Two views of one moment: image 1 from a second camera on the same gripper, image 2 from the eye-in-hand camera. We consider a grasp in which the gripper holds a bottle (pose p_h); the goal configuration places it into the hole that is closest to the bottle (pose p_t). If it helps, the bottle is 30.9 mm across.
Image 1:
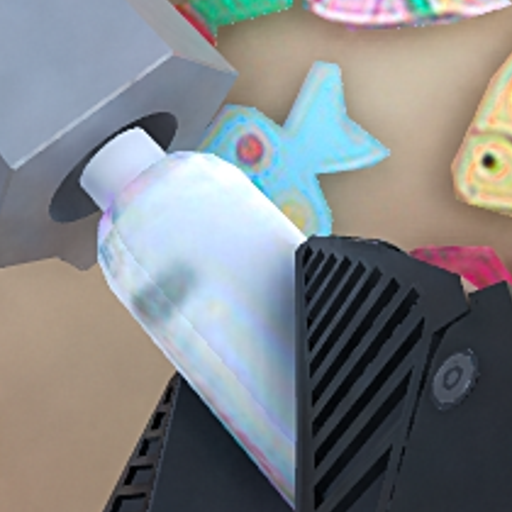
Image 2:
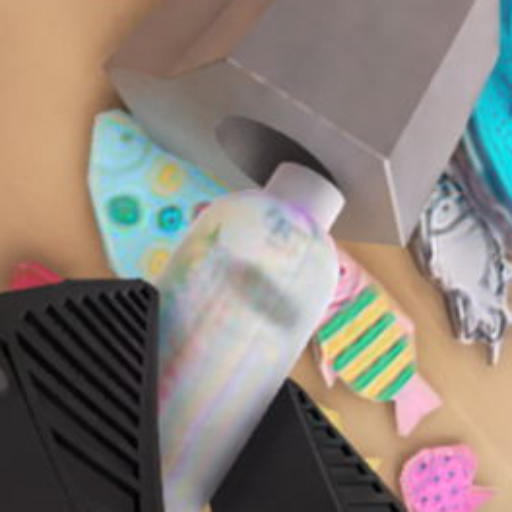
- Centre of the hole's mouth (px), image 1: (115, 168)
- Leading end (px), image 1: (112, 157)
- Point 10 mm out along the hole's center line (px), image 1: (146, 205)
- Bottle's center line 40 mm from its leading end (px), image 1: (262, 323)
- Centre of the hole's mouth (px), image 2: (276, 166)
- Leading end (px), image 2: (311, 185)
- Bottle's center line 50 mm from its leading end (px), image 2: (177, 394)
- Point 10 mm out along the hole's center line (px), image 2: (251, 202)
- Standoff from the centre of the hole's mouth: 1.5 mm
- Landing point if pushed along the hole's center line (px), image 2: (315, 179)
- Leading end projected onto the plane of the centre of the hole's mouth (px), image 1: (108, 152)
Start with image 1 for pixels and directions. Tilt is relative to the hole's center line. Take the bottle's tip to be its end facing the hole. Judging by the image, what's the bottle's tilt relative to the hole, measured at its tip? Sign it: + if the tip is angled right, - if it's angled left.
-2°
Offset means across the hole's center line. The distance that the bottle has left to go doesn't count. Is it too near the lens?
Yes
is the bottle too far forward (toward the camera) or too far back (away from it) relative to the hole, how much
too far forward, 10.0 mm
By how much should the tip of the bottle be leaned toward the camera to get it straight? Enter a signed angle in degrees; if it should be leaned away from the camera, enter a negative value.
-2°
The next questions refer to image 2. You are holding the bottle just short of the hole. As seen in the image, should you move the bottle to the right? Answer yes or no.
No
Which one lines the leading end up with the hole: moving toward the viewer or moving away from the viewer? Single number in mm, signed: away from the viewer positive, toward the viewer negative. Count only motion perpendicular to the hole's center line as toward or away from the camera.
5.5
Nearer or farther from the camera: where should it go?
farther
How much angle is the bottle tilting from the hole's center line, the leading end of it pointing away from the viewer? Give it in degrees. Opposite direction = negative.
-3
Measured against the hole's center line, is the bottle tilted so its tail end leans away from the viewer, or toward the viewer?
Away
